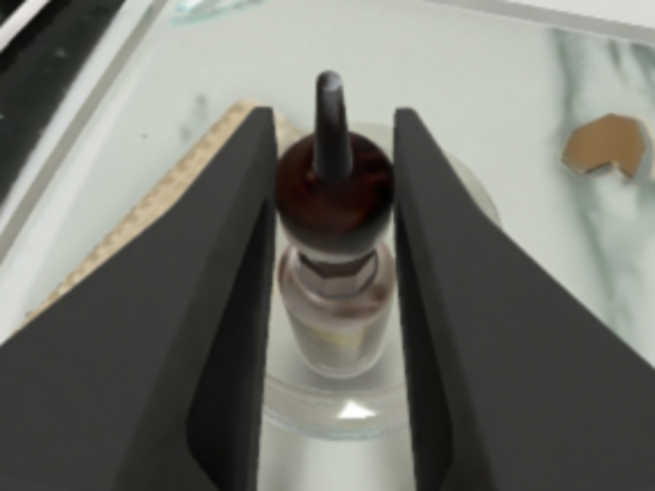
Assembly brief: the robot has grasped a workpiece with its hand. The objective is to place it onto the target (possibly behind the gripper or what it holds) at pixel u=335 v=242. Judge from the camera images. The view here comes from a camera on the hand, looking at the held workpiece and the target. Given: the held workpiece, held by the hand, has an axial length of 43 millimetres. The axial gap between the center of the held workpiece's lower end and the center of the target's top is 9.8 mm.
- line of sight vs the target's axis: 23°
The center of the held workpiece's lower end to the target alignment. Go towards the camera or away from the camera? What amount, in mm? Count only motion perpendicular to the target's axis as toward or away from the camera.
towards, 2 mm
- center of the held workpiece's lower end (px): (335, 214)
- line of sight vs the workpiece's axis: 24°
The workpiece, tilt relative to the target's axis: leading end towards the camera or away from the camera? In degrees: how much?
away, 1°
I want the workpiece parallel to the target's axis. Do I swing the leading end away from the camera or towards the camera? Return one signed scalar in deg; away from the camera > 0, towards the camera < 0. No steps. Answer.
-1
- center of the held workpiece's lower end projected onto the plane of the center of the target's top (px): (337, 235)
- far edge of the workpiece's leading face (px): (332, 166)
